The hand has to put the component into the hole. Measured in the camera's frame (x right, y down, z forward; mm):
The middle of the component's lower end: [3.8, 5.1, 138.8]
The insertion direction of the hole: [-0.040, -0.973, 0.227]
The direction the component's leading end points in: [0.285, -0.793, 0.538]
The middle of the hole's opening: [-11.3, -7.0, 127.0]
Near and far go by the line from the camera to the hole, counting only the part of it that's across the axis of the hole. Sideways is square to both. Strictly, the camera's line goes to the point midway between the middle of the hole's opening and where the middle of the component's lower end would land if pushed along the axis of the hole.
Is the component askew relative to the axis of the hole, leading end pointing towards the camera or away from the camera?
Away
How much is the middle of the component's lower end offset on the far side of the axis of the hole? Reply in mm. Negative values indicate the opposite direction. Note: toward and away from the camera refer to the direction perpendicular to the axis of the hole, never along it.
13.9
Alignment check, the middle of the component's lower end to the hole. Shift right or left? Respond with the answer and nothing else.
Left
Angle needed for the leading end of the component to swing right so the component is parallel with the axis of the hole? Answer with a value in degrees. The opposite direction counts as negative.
-19
